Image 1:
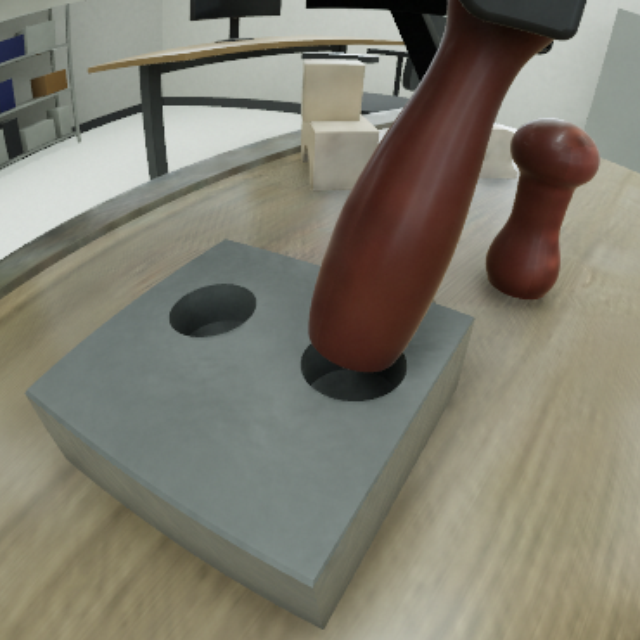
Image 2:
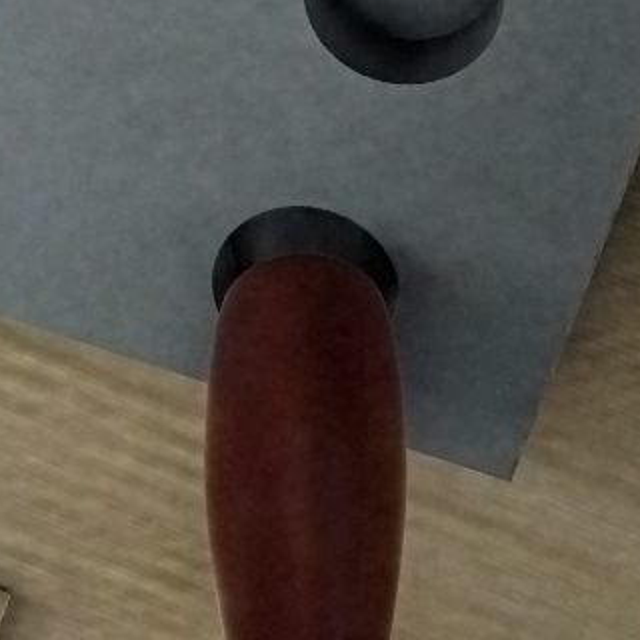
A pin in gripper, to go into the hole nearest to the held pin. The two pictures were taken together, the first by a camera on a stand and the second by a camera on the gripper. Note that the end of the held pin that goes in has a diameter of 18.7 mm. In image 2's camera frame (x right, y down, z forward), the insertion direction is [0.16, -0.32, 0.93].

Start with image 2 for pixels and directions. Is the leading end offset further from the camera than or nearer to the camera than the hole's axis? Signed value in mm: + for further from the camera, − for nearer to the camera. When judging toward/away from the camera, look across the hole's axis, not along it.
-1
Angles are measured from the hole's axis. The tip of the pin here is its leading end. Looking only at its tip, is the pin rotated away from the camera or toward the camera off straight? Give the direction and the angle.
Toward the camera, 13°
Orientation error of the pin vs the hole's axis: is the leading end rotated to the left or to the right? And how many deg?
left, 10°
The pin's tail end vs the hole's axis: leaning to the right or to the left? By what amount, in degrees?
right, 10°
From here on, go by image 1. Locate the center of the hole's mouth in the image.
(353, 362)
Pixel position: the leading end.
(352, 343)
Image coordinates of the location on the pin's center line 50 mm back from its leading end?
(476, 64)
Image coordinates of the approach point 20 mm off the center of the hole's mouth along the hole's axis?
(358, 266)
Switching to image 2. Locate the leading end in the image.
(303, 308)
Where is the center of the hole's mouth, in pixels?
(305, 289)
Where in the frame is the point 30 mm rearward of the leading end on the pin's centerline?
(306, 566)
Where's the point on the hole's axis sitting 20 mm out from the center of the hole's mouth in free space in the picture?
(278, 406)
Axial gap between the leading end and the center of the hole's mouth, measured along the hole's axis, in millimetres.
4 mm
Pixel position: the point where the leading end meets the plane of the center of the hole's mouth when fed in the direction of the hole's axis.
(308, 286)
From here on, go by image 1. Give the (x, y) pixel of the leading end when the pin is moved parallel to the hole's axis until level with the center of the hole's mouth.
(351, 360)
